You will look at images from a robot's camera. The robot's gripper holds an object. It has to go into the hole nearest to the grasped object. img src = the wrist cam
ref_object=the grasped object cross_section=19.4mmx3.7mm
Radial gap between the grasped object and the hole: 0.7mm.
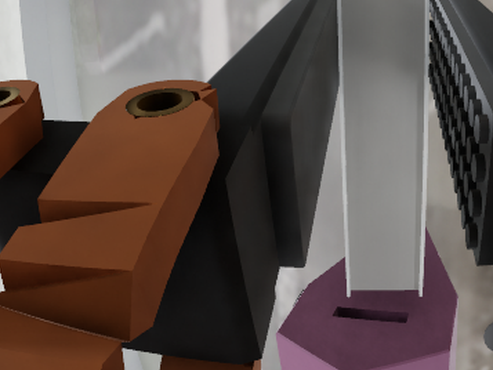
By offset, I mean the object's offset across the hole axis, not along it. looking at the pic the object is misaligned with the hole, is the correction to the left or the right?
to the left

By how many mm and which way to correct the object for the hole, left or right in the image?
4.1 mm left

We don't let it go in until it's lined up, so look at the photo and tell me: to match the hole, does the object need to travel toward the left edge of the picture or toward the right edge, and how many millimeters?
Toward the left edge, 4.1 mm

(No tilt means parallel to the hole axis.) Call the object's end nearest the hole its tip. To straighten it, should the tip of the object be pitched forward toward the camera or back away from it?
The tip should be pitched forward toward the camera.

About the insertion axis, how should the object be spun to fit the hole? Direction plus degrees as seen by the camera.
CW 12°

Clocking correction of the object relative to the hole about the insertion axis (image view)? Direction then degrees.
CW 12 deg

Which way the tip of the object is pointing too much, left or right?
It points too much to the left.

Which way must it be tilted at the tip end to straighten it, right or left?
right

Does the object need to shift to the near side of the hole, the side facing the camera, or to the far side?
far
